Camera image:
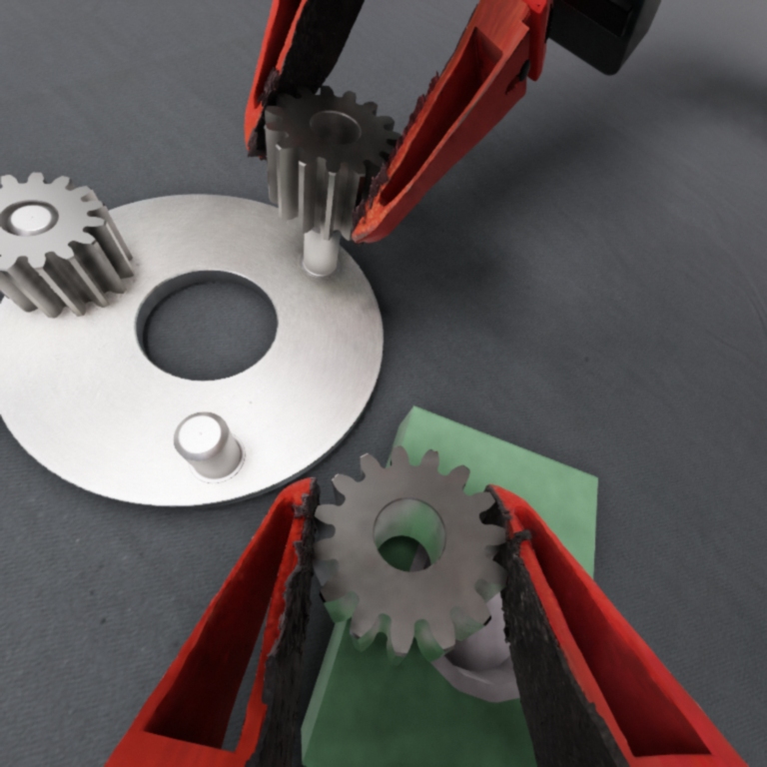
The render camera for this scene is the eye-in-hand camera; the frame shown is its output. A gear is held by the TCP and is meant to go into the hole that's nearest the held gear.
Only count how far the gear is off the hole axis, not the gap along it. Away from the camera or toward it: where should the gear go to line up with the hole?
Away from it
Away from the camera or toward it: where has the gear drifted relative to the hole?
Toward it
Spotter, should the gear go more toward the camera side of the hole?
No
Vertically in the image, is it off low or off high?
High
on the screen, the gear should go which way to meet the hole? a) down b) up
a
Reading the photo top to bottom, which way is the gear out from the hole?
Toward the top
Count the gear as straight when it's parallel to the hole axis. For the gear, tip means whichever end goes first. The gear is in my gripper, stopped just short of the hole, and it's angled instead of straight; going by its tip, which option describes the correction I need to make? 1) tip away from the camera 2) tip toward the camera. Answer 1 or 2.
2
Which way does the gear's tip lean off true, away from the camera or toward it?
Away
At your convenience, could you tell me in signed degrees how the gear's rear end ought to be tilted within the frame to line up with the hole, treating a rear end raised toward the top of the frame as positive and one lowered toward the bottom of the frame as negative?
-13°
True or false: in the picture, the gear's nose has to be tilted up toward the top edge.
True
